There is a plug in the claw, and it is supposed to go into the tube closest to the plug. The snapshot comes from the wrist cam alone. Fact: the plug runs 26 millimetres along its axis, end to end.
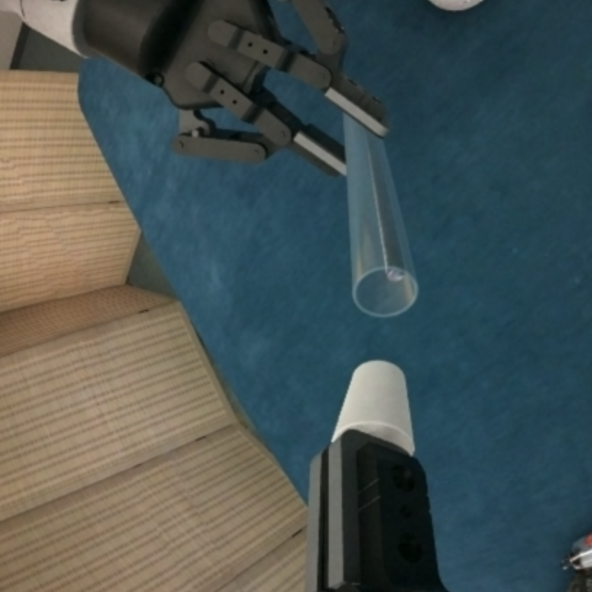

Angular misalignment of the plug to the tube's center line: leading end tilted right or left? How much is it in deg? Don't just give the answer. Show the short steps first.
Leading end at (378, 378)
20 mm back along its center line: (374, 431)
If it were straight, that would be at (383, 436)
The difference has a component of 8.4 px left
At about 3.83 px/mm, that's 8.4 / 3.83 = 2.2 mm
Its tail end leans asin(2.2 / 20) = 6° that way, so its leading end points right
Final answer: 6° right
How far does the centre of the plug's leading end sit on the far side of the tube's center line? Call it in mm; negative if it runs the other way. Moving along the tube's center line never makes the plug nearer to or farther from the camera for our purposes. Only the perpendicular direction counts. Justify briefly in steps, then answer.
Leading end at (378, 378), tube at (385, 293)
Gap along the axis ≈ 27.4 mm
Pushed straight in, it lands at (373, 314)
Its miss has a component of 20.0 px away from the camera
Scale that way ≈ 2.33 px/mm
Offset = 20.0 / 2.33 = 8.6 mm
Final answer: 8.6
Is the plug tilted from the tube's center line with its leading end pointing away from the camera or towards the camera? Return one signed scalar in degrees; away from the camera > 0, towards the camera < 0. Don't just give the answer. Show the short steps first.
Leading end at (378, 378)
20 mm back along its center line: (374, 431)
If it were straight, that would be at (383, 436)
The difference has a component of 4.5 px towards the camera
At about 2.08 px/mm, that's 4.5 / 2.08 = 2.2 mm
Its tail end leans asin(2.2 / 20) = 6° that way, so its leading end points away from the camera
Final answer: 6
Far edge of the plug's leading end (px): (380, 396)
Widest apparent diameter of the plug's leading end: 53 px
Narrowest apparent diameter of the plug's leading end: 38 px
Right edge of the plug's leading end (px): (405, 377)
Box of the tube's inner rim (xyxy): [356, 270, 414, 315]
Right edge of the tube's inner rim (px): (414, 290)
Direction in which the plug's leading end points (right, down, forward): [0.15, -0.62, 0.77]
